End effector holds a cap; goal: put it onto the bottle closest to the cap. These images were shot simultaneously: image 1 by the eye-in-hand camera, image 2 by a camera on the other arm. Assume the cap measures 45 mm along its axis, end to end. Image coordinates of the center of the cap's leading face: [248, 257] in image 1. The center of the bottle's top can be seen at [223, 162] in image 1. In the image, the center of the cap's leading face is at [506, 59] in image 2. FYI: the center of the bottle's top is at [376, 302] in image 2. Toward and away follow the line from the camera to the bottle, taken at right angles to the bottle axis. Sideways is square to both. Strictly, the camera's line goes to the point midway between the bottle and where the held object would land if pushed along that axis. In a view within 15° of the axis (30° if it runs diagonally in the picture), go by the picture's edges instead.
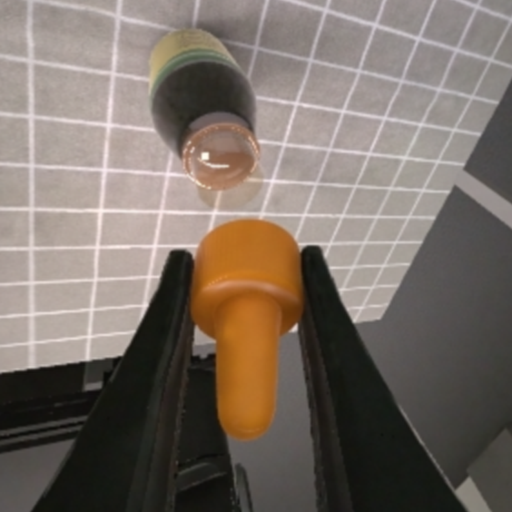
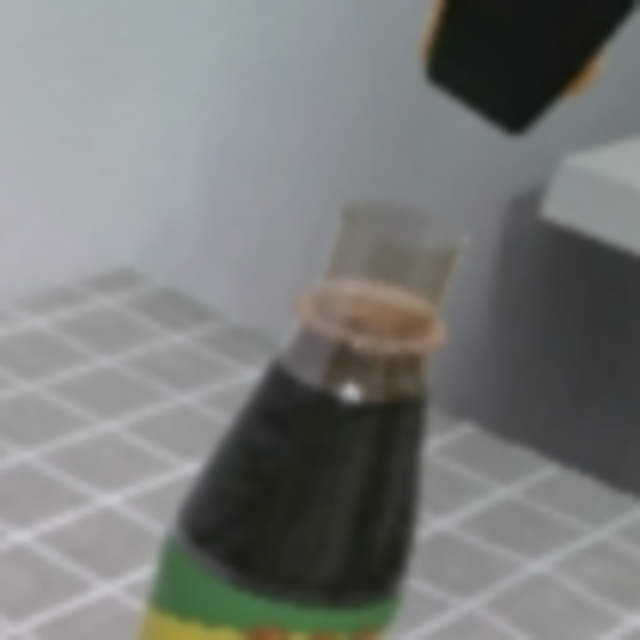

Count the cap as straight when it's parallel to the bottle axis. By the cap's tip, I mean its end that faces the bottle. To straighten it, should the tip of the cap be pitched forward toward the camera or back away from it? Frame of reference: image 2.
The tip should be pitched forward toward the camera.
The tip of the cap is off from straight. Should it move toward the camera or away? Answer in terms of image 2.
toward
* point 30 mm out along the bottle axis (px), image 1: [240, 208]
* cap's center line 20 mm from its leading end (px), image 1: [247, 318]
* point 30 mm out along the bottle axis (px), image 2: [436, 134]
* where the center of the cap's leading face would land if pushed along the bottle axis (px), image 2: [411, 315]
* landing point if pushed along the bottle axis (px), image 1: [223, 178]
